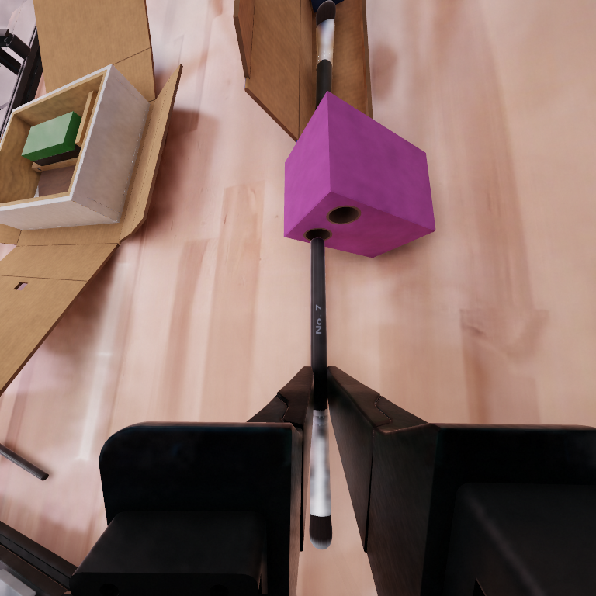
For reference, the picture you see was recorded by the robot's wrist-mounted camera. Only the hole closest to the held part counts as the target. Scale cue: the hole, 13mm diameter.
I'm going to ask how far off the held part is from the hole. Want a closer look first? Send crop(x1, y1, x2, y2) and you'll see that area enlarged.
crop(250, 200, 360, 310)
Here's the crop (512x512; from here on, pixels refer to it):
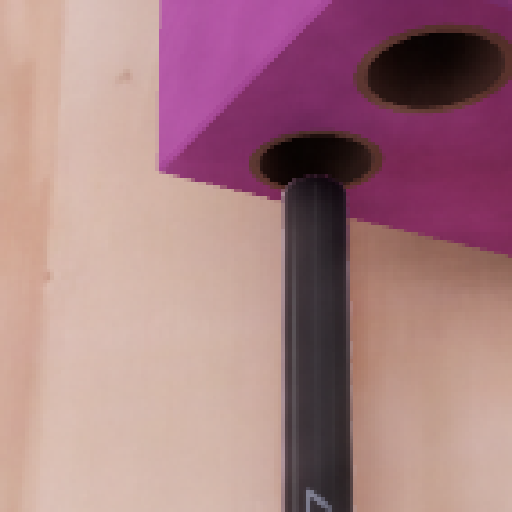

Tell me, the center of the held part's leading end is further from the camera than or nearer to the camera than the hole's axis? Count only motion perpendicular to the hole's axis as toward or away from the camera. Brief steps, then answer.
Leading end at (314,179), hole at (315,163)
Gap along the axis ≈ 3.4 mm
Pushed straight in, it lands at (313,150)
Its miss has a component of 13.6 px nearer to the camera
Scale that way ≈ 4.26 px/mm
Offset = 13.6 / 4.26 = 3.2 mm
Answer: nearer

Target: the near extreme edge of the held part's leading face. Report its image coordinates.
(314,165)

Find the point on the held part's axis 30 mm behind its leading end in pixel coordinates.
(317,450)

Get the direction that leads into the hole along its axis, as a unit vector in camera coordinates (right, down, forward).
[0.00, -0.98, 0.19]

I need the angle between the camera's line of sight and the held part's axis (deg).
66°

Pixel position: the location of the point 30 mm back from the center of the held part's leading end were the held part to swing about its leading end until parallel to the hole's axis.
(318,448)

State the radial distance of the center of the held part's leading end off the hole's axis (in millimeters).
3.2 mm
